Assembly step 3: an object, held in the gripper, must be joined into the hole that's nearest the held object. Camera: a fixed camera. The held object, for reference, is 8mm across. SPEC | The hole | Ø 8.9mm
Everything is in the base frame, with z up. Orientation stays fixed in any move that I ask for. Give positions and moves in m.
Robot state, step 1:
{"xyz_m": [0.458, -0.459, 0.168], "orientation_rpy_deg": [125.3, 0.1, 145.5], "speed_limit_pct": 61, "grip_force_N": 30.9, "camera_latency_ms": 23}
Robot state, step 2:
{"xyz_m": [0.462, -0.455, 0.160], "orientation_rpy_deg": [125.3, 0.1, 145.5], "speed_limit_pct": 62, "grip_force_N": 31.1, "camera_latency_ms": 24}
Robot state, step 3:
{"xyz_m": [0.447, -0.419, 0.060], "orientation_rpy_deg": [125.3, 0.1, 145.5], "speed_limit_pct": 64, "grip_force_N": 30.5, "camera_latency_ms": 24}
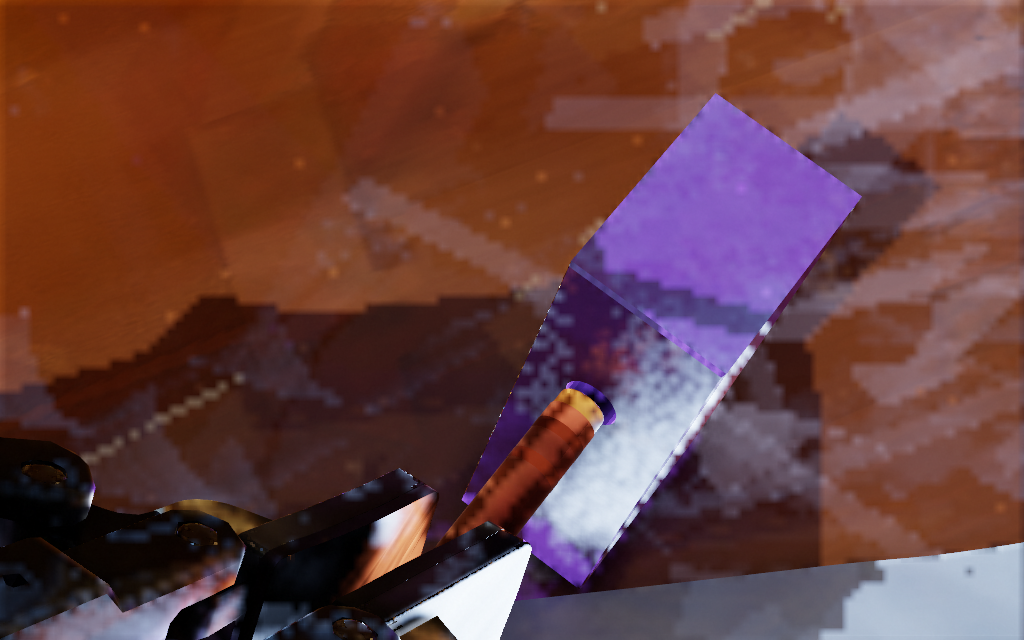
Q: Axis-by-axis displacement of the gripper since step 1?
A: [-0.011, 0.040, -0.108]
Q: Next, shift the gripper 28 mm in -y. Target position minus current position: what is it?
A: [0.000, -0.028, 0.000]
